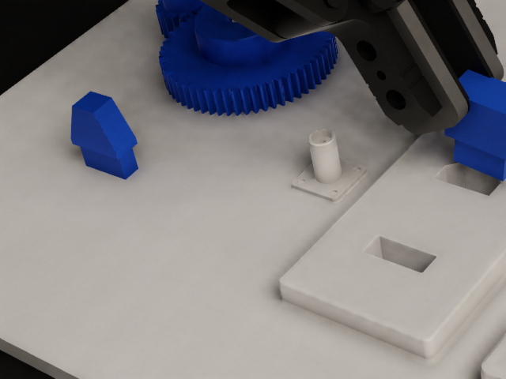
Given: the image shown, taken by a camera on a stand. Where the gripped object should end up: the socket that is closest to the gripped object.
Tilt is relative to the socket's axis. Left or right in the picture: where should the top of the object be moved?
Left
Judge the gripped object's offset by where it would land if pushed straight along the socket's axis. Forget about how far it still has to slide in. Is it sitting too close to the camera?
No
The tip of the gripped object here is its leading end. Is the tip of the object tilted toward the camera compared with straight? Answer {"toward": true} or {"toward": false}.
{"toward": false}
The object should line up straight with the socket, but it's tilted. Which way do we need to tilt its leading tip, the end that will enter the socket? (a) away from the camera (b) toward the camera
b
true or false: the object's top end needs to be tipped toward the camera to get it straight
false
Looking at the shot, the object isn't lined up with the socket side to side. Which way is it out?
Right
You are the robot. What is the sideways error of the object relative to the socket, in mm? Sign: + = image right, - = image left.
+4.7 mm
